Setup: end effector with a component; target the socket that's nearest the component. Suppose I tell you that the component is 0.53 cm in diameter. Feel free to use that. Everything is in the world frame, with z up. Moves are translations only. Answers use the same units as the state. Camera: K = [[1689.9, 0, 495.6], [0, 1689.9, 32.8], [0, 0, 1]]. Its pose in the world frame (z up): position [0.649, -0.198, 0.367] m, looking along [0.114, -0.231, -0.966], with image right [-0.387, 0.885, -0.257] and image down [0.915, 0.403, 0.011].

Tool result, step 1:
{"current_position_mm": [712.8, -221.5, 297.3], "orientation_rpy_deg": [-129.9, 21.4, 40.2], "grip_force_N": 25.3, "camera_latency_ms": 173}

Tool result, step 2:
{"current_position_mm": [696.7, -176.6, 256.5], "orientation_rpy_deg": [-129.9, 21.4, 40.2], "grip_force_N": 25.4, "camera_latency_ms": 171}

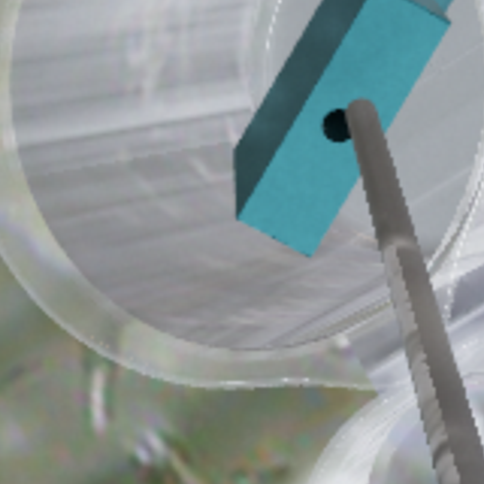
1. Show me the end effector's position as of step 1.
[712.8, -221.5, 297.3]

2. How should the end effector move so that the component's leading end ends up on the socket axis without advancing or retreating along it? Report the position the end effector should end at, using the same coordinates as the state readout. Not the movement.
[703.1, -176.9, 256.6]
